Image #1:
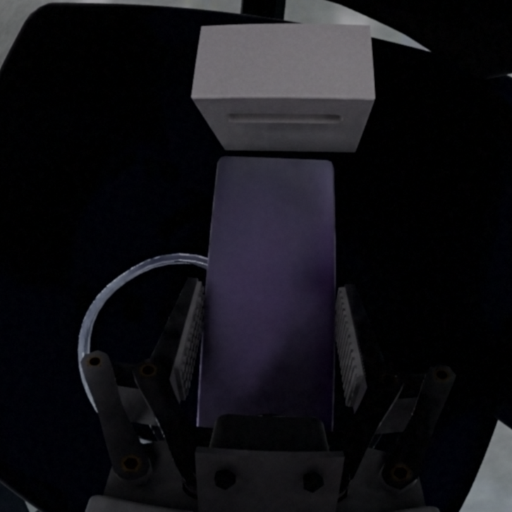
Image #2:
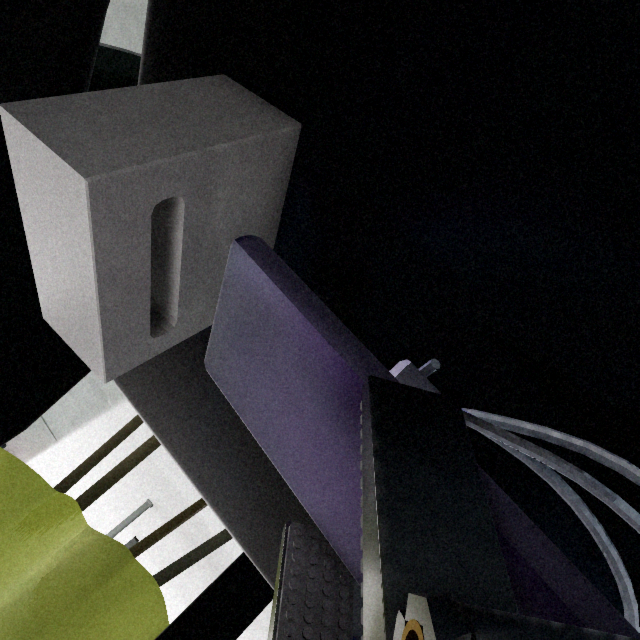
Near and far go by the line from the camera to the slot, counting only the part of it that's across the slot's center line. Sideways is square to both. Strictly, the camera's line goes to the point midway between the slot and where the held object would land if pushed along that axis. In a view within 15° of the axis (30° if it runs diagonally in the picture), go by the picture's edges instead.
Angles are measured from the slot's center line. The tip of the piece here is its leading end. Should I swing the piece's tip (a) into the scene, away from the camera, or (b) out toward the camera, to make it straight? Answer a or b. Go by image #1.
b
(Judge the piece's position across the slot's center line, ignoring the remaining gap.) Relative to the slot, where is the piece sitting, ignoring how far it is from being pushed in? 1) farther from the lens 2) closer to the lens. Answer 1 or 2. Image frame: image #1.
1
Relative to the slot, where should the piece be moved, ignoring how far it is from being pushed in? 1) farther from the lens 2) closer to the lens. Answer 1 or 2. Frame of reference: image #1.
2
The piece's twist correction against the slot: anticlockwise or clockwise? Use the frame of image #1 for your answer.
The twist correction is anticlockwise.
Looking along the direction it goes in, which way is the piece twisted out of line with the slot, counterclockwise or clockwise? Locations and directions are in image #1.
It's twisted 5.4° clockwise out of line.
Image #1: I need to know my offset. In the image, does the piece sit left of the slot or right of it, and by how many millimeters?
Left of it, 2.9 mm
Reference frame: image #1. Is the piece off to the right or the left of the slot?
It's off to the left.
